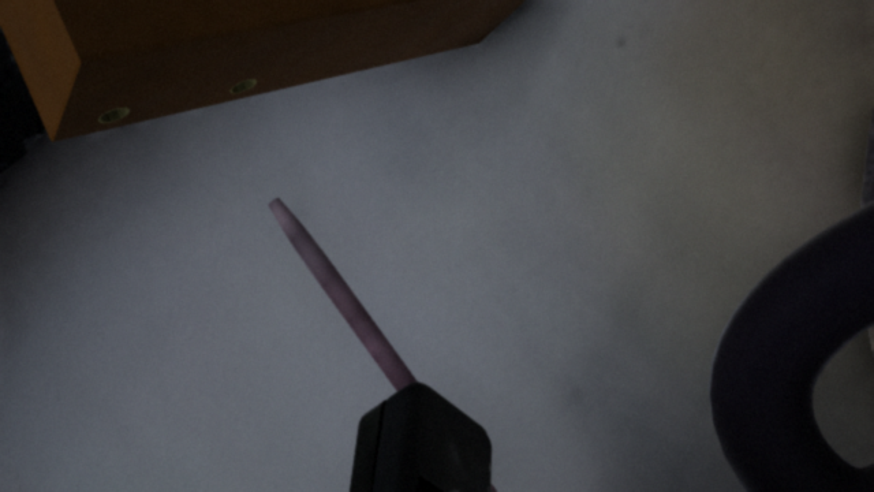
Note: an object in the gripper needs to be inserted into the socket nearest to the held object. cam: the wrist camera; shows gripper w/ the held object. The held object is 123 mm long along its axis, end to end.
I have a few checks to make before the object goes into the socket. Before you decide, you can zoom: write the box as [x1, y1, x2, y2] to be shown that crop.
[110, 40, 430, 360]
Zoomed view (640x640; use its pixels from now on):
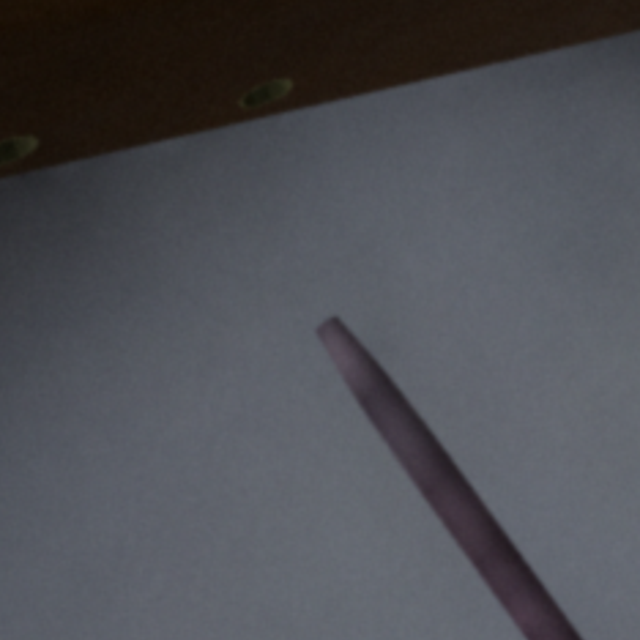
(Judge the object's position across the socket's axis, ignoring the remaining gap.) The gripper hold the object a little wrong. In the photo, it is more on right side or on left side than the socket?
Left side
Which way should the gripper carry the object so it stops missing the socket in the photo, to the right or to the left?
It should carry it to the right.
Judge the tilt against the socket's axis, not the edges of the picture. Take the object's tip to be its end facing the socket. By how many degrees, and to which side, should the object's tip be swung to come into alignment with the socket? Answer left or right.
11 degrees, right
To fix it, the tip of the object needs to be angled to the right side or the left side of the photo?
It needs to be angled to the right side.
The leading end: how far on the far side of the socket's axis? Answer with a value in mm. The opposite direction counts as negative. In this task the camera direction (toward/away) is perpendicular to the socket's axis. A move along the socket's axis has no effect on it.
4.3
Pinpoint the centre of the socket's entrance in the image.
(266, 93)
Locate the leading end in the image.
(326, 323)
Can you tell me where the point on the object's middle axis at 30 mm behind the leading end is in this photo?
(507, 575)
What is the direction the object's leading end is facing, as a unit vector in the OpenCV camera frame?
[-0.59, -0.81, 0.04]
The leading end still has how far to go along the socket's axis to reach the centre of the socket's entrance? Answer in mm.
21.9 mm
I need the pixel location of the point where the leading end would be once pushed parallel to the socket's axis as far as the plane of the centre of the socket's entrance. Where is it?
(234, 123)
